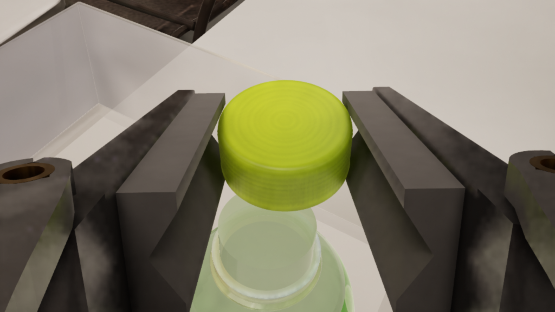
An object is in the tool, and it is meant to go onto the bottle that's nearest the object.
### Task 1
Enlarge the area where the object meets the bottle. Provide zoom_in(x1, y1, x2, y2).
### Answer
zoom_in(120, 42, 390, 312)
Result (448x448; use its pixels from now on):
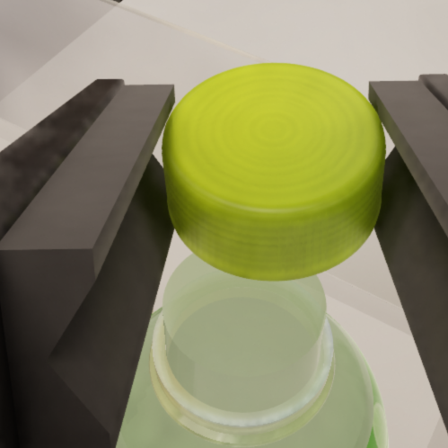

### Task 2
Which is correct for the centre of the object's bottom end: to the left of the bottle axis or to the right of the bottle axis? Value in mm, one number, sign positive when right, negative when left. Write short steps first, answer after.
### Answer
Leading end at [274, 194], bottle at [244, 302]
Gap along the axis ≈ 18.7 mm
Pushed straight on, it lands at [268, 271]
Its miss has a component of 21.3 px right
Scale that way ≈ 6.3 px/mm
Offset = 21.3 / 6.3 = 3.4 mm
So: +3.4

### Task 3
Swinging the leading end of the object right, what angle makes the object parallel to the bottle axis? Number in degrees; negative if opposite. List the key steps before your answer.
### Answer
Leading end at [274, 194]
10 mm back along its center line: [273, 145]
If it were straight, that would be at [277, 145]
The difference has a component of 4.2 px left
At about 7.43 px/mm, that's 4.2 / 7.43 = 0.6 mm
Its top leans asin(0.6 / 10) = 3° that way, so its leading end points right
So: -3

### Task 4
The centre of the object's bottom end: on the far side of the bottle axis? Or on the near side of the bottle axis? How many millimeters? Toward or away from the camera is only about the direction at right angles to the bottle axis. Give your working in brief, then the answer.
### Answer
Leading end at [274, 194], bottle at [244, 302]
Gap along the axis ≈ 18.7 mm
Pushed straight on, it lands at [268, 271]
Its miss has a component of 32.7 px to the far side
Scale that way ≈ 5.22 px/mm
Offset = 32.7 / 5.22 = 6.3 mm
So: 6.3 mm to the far side
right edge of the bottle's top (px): [327, 307]
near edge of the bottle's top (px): [239, 377]
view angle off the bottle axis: 34°
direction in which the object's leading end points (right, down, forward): [0.02, 0.67, 0.74]
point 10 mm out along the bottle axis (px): [246, 264]
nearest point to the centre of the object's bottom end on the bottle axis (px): [248, 226]
